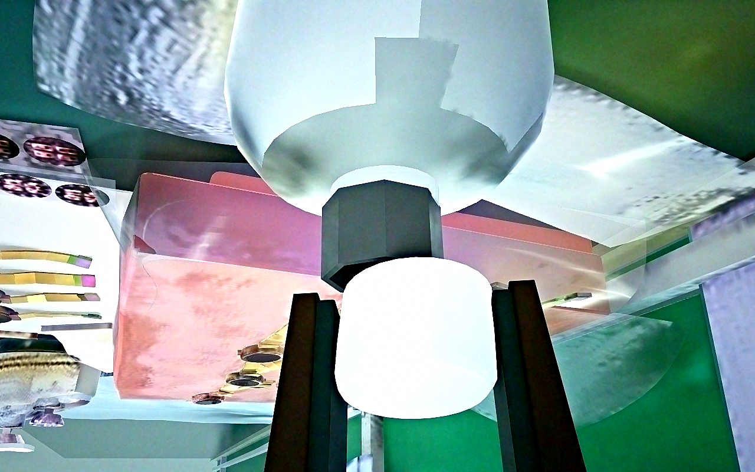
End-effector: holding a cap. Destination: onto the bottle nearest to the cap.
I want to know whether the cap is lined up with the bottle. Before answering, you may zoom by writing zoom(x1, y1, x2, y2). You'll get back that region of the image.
zoom(250, 112, 610, 472)
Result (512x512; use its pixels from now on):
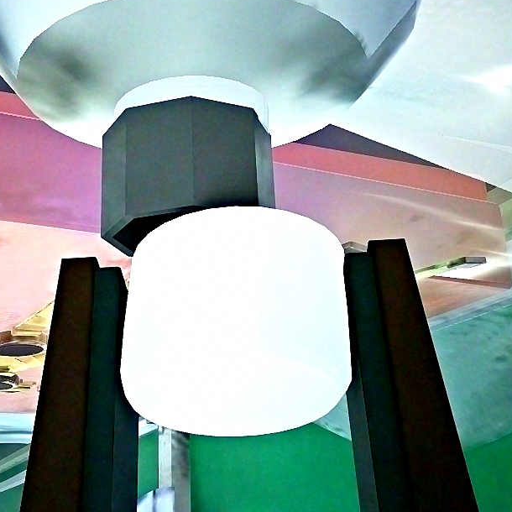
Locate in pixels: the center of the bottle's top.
(190, 236)
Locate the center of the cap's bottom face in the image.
(237, 265)
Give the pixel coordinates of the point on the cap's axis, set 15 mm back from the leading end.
(241, 372)
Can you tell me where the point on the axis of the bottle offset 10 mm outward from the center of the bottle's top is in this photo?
(192, 309)
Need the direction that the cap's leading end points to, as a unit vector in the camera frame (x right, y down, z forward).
[0.00, -0.81, 0.59]
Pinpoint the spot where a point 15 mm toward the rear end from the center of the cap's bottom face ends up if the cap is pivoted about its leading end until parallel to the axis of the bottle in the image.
(242, 380)
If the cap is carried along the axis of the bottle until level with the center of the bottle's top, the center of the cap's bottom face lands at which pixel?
(236, 236)
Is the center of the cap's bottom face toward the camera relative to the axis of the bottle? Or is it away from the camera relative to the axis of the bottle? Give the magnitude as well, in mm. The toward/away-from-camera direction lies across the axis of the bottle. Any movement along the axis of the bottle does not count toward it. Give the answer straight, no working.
away, 0.5 mm
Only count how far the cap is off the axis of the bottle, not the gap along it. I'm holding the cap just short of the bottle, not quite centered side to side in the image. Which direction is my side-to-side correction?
Leftward.
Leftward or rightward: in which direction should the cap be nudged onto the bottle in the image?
Leftward
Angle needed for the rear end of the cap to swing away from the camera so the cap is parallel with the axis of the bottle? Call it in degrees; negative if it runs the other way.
+13.6
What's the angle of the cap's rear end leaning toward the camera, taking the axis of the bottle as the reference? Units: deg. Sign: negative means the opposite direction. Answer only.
+13.6
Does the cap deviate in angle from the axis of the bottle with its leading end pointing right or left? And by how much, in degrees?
right, 0.7°
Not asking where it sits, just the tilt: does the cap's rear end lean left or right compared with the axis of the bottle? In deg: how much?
left, 0.7°
